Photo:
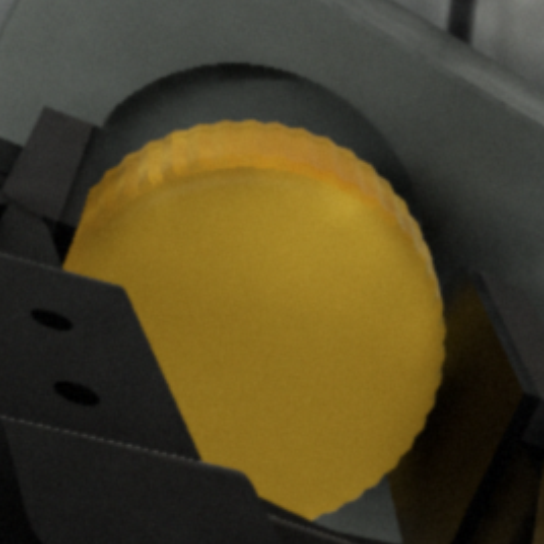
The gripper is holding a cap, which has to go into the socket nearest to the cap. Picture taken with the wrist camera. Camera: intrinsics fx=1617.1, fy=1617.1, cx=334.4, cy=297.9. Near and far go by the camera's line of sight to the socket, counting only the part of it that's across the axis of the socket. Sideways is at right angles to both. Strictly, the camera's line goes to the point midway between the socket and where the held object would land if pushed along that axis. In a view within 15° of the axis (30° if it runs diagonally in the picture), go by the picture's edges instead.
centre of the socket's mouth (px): x=240, y=244
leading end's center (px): x=243, y=308
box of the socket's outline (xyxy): [61, 63, 423, 410]
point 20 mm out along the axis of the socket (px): x=208, y=305
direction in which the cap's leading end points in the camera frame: [-0.07, -0.34, 0.94]
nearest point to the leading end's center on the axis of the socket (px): x=210, y=301
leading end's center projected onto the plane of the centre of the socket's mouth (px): x=270, y=249
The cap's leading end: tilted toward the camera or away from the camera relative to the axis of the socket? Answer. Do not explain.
away
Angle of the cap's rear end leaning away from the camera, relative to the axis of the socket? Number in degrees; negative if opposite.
-5
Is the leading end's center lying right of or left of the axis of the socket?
right
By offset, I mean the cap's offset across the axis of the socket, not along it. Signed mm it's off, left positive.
-3.3 mm
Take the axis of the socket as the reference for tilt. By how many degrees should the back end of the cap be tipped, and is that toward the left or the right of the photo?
9°, toward the left.
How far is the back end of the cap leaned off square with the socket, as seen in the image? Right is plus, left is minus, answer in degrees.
9°
